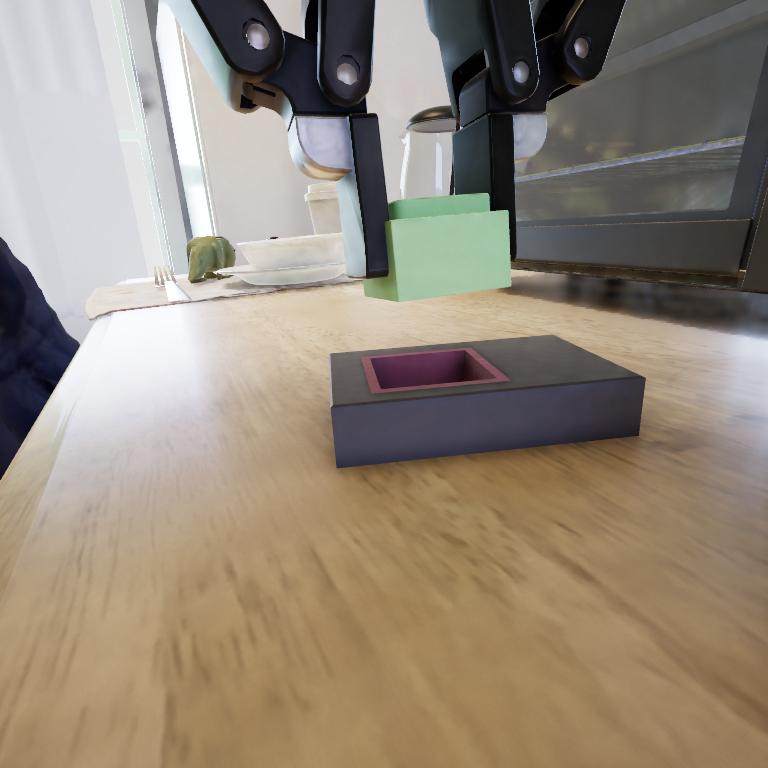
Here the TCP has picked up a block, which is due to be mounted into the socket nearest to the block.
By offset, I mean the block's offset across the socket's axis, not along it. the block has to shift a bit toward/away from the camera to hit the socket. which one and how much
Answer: away, 2.6 mm
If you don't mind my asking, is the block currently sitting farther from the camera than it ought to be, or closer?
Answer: closer
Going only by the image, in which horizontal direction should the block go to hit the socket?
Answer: Leftward
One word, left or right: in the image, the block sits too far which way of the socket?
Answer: right
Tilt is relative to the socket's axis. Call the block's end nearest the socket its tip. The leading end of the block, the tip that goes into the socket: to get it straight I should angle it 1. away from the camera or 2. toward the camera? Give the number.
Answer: 1
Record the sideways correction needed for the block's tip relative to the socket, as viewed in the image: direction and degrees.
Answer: Left, 3°
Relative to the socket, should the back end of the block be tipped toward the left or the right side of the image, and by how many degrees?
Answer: Toward the right side, 3 degrees
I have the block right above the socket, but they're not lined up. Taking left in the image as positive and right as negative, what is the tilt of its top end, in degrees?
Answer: 3°
